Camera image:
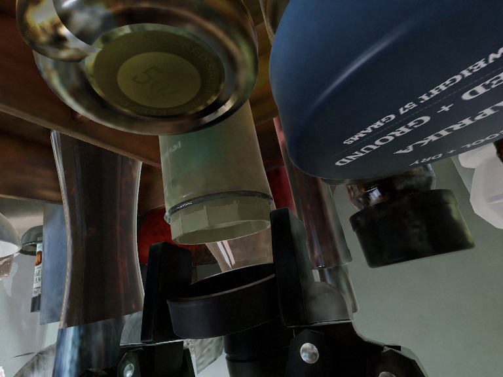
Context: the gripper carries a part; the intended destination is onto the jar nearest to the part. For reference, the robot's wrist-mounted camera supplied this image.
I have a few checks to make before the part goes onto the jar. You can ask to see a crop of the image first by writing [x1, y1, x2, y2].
[120, 130, 350, 360]
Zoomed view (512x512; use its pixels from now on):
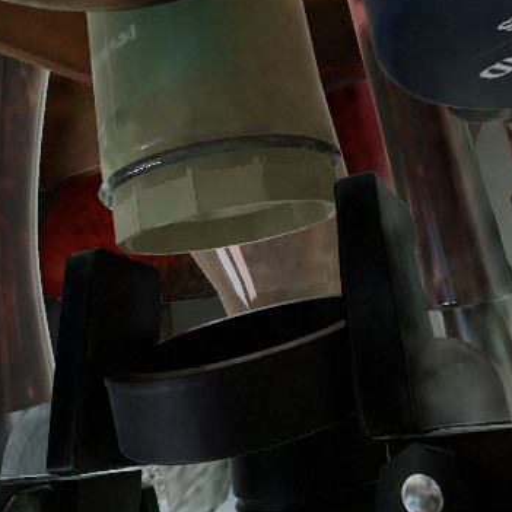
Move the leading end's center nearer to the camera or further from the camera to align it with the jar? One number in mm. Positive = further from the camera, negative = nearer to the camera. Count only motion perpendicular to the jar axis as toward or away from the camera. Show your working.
Leading end at (248, 329), jar at (231, 230)
Gap along the axis ≈ 19.1 mm
Pushed straight on, it lands at (231, 224)
Its miss has a component of 5.8 px nearer to the camera
Scale that way ≈ 0.92 px/mm
Offset = 5.8 / 0.92 = 6.3 mm
=> 6.3
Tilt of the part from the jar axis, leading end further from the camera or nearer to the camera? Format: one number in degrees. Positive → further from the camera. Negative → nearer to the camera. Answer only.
-10
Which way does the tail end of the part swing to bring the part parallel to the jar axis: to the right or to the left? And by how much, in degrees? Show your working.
Leading end at (248, 329)
10 mm back along its center line: (261, 387)
If it were straight, that would be at (257, 389)
The difference has a component of 4.2 px to the right
At about 5.8 px/mm, that's 4.2 / 5.8 = 0.7 mm
Its tail end leans asin(0.7 / 10) = 4° that way, so its leading end points to the left
=> left, 4 degrees
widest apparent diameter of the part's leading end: 291 px
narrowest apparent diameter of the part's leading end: 48 px
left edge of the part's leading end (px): (106, 369)
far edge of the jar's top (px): (234, 246)
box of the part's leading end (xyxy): [104, 290, 384, 382]
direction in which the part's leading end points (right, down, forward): [-0.24, -0.96, 0.13]
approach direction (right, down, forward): [-0.19, -0.93, 0.31]
